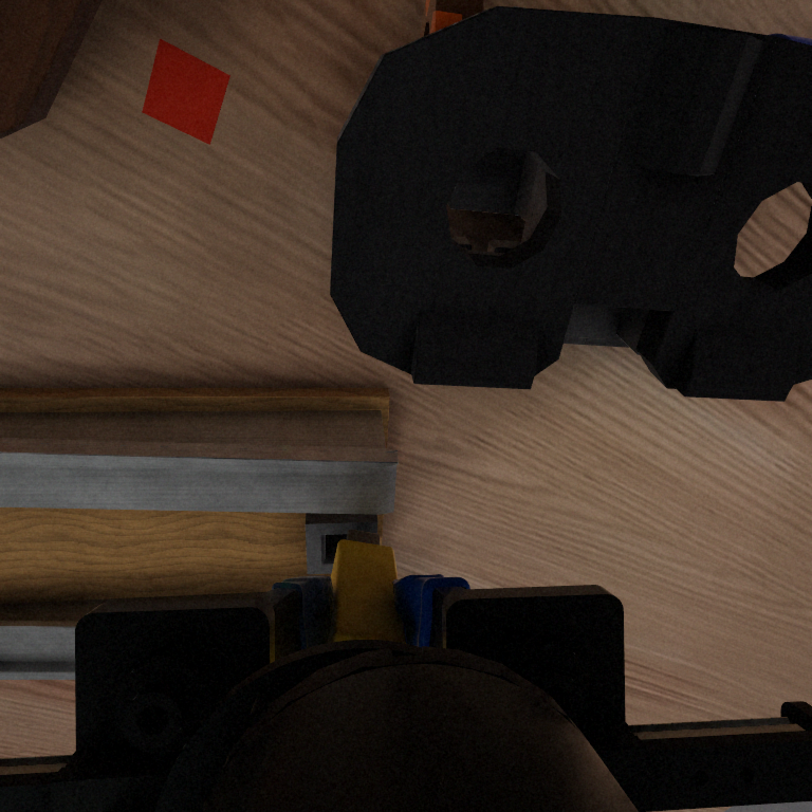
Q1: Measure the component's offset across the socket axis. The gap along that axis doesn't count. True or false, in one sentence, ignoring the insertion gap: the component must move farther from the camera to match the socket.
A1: True, it must move farther from the camera.
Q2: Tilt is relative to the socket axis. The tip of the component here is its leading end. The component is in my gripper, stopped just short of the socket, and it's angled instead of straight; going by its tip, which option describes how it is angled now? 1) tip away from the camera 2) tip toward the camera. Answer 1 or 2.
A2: 1
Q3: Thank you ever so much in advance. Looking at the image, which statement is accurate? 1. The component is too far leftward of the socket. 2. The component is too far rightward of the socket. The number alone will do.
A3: 2
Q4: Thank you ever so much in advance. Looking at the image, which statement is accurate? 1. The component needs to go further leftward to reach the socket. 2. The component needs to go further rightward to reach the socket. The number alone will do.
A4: 1
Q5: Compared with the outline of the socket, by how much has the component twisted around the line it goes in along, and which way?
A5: Clockwise, 10.8°.
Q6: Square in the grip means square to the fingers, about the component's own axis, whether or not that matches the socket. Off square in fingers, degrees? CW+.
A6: +12.2°
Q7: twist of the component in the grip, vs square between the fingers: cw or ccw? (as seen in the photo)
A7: cw
